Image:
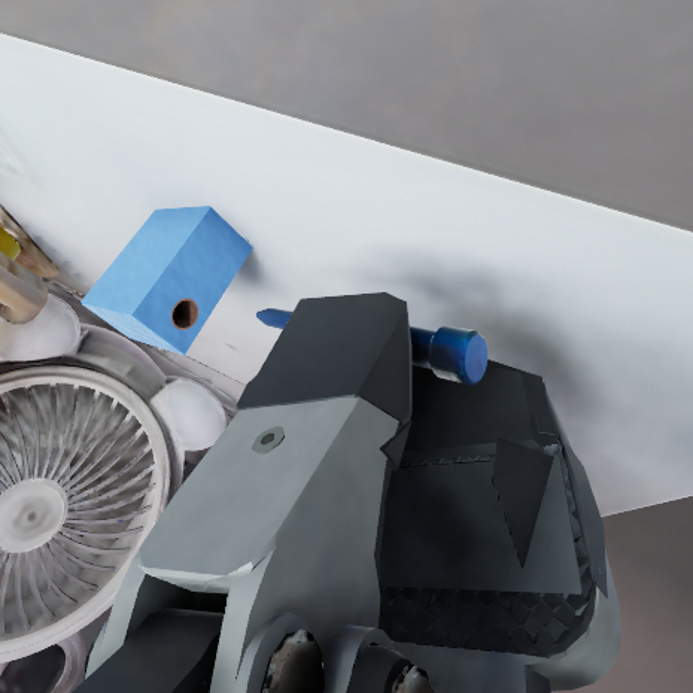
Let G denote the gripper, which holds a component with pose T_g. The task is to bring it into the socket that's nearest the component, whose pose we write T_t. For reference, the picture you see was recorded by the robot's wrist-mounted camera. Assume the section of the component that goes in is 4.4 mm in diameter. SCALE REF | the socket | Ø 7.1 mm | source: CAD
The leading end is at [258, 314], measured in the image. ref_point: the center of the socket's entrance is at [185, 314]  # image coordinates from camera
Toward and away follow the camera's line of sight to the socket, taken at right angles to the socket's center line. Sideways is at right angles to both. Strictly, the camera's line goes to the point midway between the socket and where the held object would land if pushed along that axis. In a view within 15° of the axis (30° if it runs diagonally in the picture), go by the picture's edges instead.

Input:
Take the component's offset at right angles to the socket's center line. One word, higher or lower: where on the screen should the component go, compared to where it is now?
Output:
lower

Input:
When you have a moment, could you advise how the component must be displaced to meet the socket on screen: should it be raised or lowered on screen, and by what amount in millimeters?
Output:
Lowered, 3.1 mm

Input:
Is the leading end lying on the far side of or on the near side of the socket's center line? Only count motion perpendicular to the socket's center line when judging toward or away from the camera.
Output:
Far side

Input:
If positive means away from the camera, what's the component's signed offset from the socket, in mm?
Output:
+1.5 mm
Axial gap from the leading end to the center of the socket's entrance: 28.9 mm
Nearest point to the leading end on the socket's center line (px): [250, 327]
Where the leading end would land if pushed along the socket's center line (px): [193, 303]
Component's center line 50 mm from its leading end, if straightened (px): [444, 347]
